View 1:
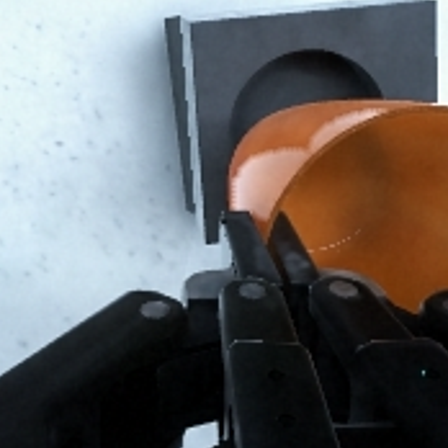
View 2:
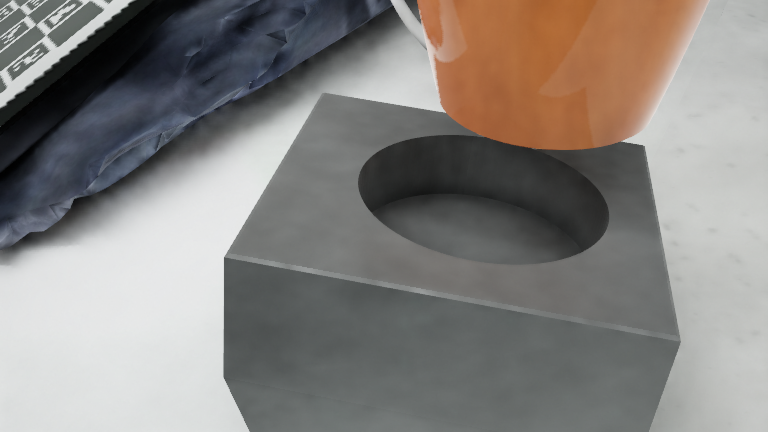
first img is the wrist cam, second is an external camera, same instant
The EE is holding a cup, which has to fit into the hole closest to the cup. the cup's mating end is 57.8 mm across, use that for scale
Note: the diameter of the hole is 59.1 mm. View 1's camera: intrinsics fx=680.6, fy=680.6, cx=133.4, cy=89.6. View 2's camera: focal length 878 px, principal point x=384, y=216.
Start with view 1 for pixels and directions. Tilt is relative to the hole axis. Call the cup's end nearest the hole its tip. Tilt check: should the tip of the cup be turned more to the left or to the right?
right
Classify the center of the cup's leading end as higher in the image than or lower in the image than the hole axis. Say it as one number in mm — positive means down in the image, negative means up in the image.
12
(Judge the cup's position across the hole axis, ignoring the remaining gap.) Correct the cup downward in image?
No
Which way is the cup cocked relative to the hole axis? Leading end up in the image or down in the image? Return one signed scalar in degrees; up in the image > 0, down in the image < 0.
-1.3
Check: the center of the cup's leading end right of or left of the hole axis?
left
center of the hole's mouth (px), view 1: x=308, y=128
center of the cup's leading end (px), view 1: x=297, y=176
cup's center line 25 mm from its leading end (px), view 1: x=326, y=199
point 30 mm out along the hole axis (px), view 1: x=335, y=150
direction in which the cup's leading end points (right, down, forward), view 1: [-0.12, -0.16, 0.98]
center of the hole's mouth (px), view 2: x=483, y=192
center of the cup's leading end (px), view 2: x=543, y=103
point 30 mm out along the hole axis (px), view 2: x=504, y=73
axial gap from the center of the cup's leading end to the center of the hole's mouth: 20 mm
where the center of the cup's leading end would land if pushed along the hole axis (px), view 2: x=528, y=177
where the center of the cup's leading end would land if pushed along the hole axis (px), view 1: x=282, y=160
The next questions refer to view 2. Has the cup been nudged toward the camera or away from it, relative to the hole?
Away from it
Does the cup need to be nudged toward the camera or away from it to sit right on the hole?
Toward it
